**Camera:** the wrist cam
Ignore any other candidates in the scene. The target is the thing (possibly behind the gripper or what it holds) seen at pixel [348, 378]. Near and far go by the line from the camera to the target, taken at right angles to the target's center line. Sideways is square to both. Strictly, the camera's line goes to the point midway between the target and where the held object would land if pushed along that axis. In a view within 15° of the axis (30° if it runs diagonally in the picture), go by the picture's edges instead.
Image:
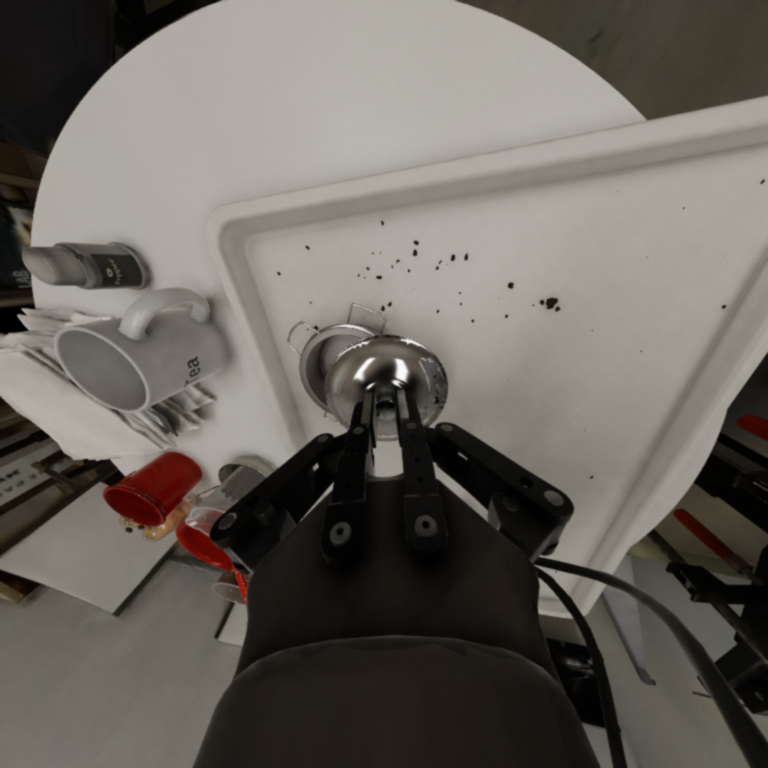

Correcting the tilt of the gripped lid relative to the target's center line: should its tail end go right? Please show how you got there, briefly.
Leading end at (386, 394)
20 mm back along its center line: (386, 409)
If it were straight, that would be at (382, 408)
The difference has a component of 3.7 px right
At about 1.4 px/mm, that's 3.7 / 1.4 = 2.6 mm
Its tail end leans asin(2.6 / 20) = 7° that way, so its leading end points left
Answer: No
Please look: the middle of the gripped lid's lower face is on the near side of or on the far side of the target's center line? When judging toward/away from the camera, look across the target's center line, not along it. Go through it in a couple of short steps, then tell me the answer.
Leading end at (386, 394), target at (348, 378)
Gap along the axis ≈ 34.3 mm
Pushed straight on, it lands at (391, 376)
Its miss has a component of 20.2 px to the near side
Scale that way ≈ 0.93 px/mm
Offset = 20.2 / 0.93 = 21.7 mm
Answer: Near side
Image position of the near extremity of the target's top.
(366, 332)
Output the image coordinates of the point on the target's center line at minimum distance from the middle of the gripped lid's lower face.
(336, 396)
